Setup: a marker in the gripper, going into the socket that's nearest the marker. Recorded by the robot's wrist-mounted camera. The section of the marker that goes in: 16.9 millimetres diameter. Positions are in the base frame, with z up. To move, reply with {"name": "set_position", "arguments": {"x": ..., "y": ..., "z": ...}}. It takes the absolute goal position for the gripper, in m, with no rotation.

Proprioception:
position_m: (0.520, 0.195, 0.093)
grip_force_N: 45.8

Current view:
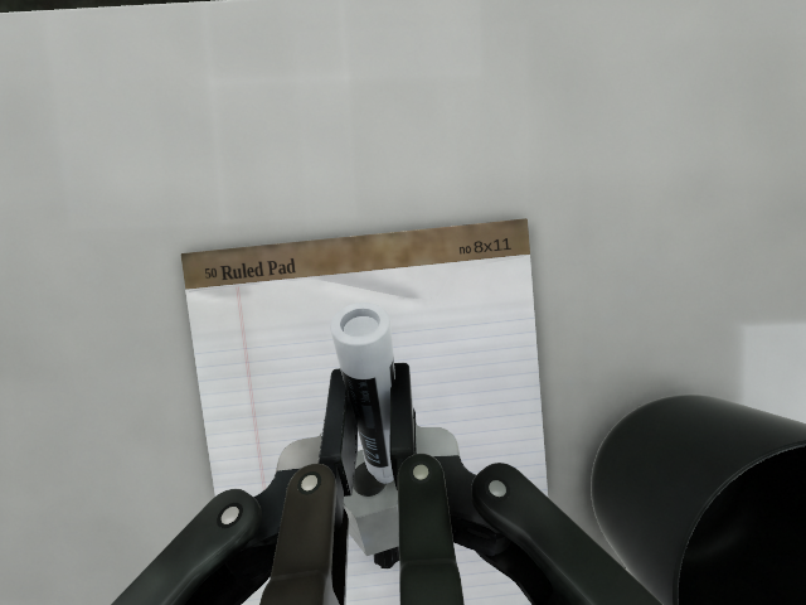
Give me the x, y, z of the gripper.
(0.520, 0.195, 0.093)
